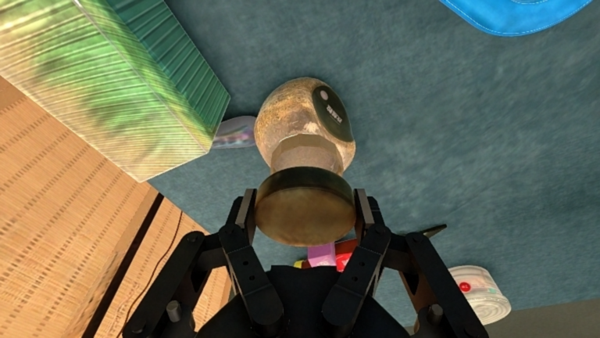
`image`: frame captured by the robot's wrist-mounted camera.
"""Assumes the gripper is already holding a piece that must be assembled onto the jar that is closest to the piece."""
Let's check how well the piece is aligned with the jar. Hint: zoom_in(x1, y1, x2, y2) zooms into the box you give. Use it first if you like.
zoom_in(200, 90, 390, 280)
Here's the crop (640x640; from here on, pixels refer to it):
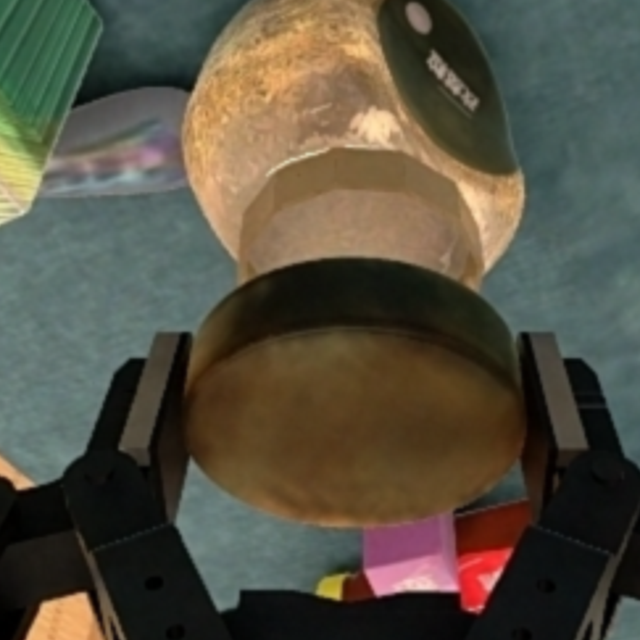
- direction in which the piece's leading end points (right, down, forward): [0.02, -0.71, 0.71]
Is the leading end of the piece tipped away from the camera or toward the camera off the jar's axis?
toward
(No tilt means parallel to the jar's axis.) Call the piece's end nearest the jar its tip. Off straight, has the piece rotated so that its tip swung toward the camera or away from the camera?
Toward the camera
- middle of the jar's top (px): [359, 283]
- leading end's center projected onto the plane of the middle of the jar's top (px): [354, 252]
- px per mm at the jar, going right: 4.2
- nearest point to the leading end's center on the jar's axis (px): [360, 400]
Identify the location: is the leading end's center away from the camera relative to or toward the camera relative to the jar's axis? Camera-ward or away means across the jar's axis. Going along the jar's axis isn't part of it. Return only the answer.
toward
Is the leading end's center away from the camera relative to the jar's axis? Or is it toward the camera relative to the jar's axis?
toward
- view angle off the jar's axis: 42°
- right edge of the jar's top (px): [483, 282]
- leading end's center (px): [354, 369]
